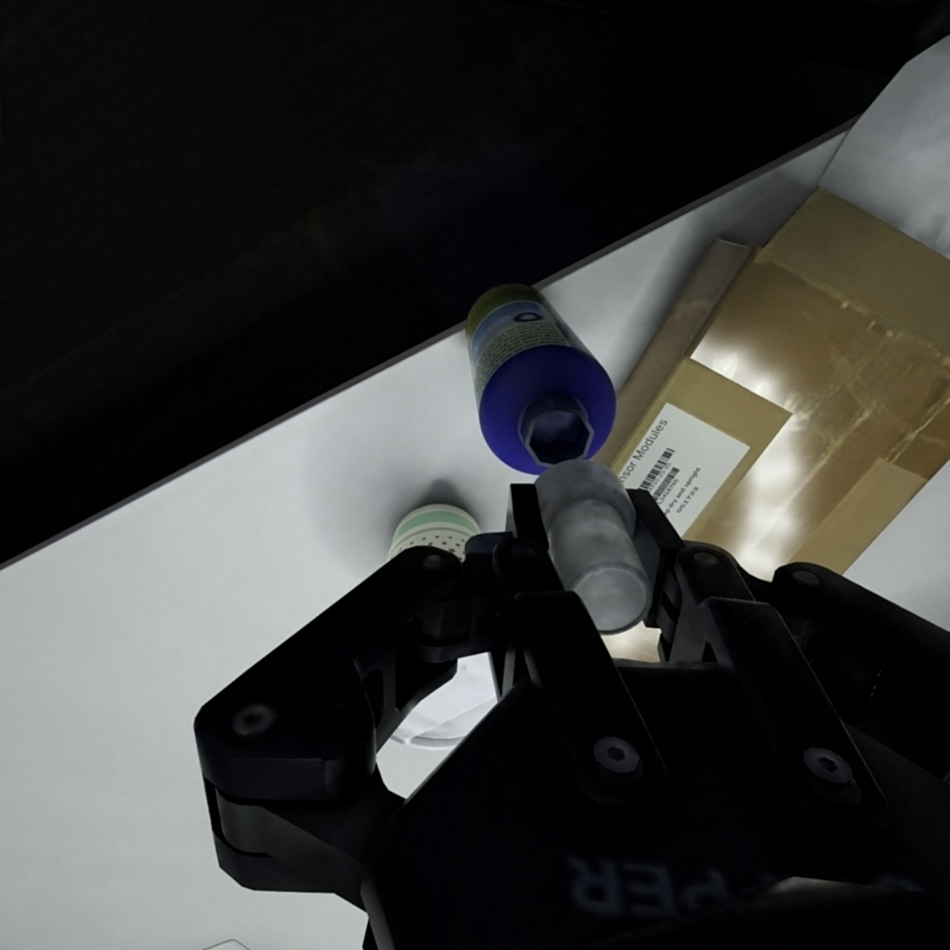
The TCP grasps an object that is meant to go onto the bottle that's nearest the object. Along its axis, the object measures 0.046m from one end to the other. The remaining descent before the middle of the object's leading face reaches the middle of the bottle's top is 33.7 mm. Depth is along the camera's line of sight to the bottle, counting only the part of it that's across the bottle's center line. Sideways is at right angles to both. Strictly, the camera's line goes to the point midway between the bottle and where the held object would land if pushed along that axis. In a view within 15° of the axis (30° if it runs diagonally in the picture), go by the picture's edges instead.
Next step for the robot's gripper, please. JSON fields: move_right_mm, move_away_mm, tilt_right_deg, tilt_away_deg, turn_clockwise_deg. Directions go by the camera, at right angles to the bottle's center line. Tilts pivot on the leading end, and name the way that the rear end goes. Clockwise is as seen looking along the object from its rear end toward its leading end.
{"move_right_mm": 3.5, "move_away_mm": -4.6, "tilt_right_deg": 2, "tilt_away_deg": 4, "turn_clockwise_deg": 0}
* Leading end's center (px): (576, 505)
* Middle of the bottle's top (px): (559, 438)
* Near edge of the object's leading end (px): (557, 462)
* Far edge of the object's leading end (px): (593, 544)
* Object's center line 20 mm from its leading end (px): (588, 540)
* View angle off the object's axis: 29 degrees
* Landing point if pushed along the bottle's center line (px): (554, 454)
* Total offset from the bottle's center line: 6 mm
